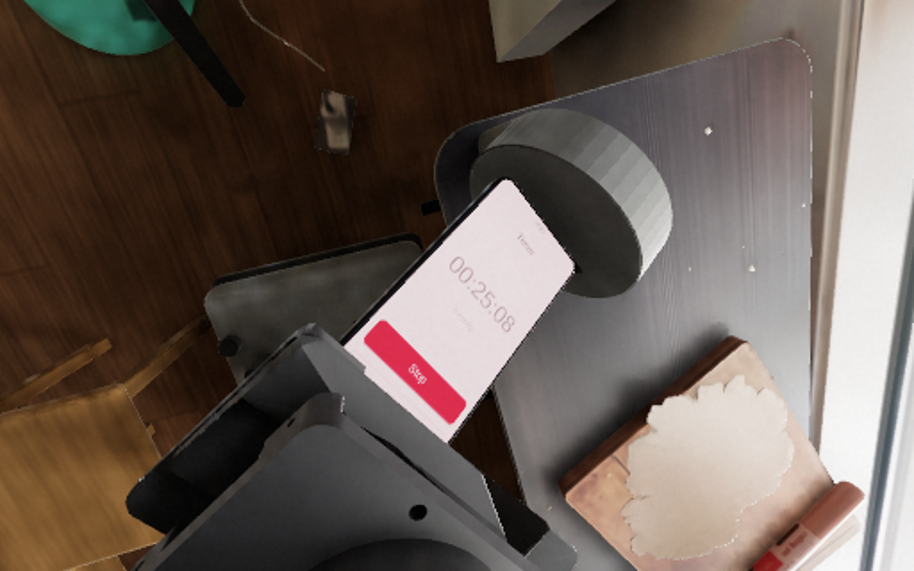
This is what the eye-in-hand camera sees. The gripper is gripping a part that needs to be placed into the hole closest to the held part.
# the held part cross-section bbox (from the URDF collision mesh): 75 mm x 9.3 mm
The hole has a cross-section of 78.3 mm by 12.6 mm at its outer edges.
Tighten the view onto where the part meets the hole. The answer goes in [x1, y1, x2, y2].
[270, 20, 710, 460]
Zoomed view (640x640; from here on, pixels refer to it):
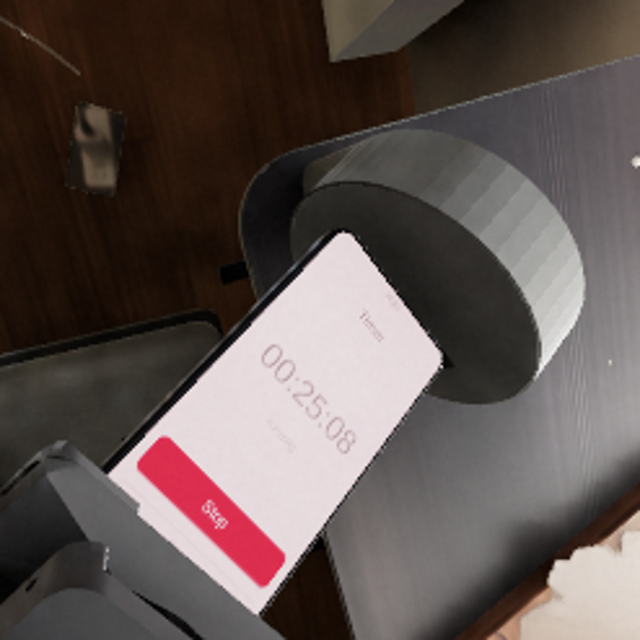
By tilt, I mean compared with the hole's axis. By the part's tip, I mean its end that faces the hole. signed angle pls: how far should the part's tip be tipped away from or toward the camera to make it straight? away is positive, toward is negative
-5°
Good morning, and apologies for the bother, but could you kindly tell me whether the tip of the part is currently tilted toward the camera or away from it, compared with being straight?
Away
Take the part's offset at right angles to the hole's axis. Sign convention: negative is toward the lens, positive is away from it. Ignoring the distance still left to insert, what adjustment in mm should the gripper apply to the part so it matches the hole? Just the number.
21
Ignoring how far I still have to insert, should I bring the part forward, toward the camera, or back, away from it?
I should bring it back.
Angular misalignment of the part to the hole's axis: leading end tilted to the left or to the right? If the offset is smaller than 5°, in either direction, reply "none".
none
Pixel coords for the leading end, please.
(393, 293)
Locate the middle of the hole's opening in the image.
(399, 306)
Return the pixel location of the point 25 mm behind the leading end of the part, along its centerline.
(359, 333)
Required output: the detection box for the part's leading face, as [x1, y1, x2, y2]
[338, 225, 445, 354]
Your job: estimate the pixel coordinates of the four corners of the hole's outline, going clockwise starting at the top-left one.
(339, 242), (355, 235), (456, 368), (438, 369)
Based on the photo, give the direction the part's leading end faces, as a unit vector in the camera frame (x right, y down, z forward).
[0.61, -0.69, 0.38]
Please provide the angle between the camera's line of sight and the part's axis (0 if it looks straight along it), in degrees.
53
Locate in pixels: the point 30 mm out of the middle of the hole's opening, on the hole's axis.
(360, 352)
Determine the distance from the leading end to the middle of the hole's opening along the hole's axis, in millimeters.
10
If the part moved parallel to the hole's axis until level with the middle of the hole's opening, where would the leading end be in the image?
(407, 277)
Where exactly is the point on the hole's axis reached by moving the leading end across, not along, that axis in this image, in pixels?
(386, 321)
